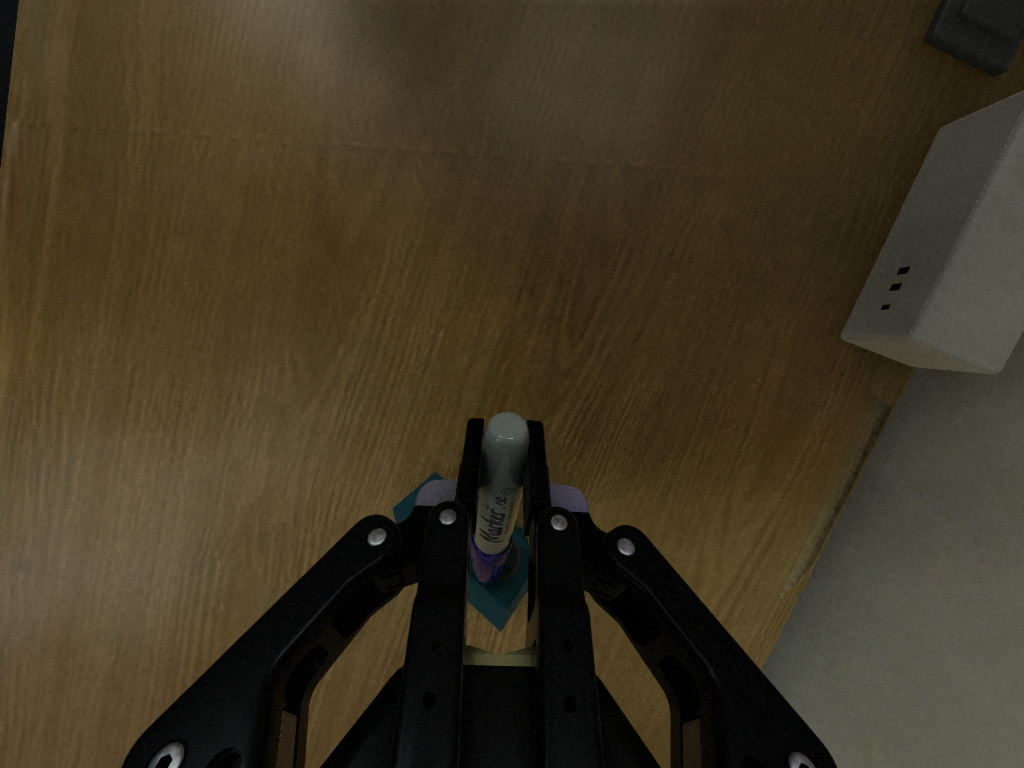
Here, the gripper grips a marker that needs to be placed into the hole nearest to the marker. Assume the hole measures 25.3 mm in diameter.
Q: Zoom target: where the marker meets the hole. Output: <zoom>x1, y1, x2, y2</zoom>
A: <zoom>390, 480, 560, 650</zoom>
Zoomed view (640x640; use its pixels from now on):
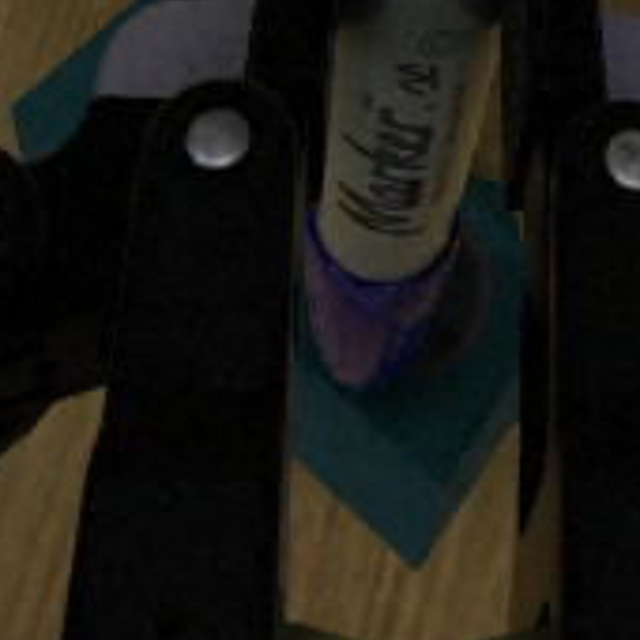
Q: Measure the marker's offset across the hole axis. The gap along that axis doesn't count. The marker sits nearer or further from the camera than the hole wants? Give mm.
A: Nearer, 13.5 mm.
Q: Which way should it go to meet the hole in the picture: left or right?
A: Right
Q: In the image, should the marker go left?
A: No
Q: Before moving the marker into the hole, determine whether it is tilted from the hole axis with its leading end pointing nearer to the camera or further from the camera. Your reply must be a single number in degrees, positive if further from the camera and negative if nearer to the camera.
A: 2
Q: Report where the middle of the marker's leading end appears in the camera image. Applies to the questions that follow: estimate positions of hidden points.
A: (366, 337)
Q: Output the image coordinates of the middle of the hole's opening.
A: (408, 283)
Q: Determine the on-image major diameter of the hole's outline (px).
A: 152 px
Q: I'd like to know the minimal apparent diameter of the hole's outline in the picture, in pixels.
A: 146 px
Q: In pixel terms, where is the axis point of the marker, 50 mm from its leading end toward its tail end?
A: (386, 191)
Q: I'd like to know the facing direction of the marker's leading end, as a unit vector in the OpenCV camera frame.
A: [-0.10, 0.75, 0.65]
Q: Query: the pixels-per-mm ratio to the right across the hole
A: 5.8
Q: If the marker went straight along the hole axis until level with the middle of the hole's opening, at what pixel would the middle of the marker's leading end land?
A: (362, 360)
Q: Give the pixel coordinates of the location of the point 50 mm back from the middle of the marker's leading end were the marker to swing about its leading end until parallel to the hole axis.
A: (389, 179)
